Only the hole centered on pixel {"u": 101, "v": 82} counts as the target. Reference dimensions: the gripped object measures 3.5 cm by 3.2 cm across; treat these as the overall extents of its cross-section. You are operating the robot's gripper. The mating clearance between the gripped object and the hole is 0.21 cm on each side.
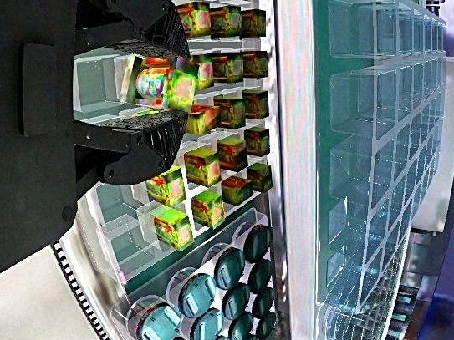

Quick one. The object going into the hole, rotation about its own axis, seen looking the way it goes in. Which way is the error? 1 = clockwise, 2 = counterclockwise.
1
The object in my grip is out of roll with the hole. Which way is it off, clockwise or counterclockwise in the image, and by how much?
Clockwise, by 19.9°.
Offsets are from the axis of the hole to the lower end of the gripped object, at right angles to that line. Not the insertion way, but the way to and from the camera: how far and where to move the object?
22 mm closer to the camera
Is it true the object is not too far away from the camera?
No
